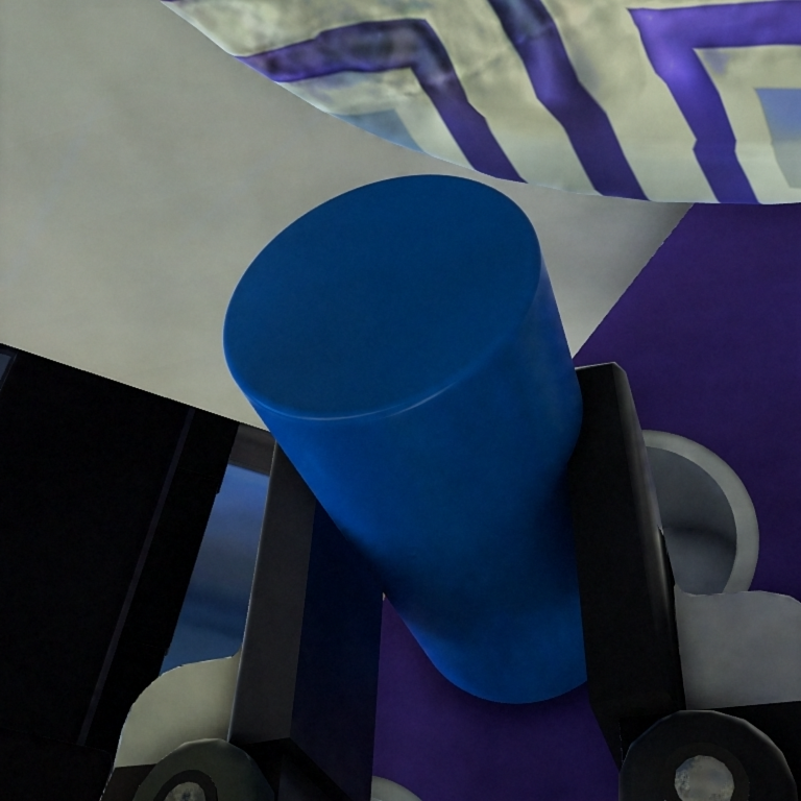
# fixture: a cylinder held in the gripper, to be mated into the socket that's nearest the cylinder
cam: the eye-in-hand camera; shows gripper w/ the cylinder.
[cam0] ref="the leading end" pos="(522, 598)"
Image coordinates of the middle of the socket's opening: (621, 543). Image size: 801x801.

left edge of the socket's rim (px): (517, 565)
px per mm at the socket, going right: 7.4
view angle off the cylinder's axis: 29 deg
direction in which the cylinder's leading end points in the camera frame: [0.31, 0.60, 0.73]
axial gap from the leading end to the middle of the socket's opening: 4 mm
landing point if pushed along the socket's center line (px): (532, 608)
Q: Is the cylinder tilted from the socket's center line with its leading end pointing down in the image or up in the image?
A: down
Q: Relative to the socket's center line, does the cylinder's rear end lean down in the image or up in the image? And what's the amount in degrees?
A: up, 4 deg
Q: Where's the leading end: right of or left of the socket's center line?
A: left
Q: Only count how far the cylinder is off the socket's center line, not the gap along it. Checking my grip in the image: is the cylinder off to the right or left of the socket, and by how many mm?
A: Left, 13 mm
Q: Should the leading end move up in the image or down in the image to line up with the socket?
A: up
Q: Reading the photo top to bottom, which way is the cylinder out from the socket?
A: Toward the bottom
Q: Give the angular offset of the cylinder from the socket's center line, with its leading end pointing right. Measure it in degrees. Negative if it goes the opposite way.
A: -9
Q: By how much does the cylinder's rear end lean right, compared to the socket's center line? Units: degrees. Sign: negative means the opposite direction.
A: 9
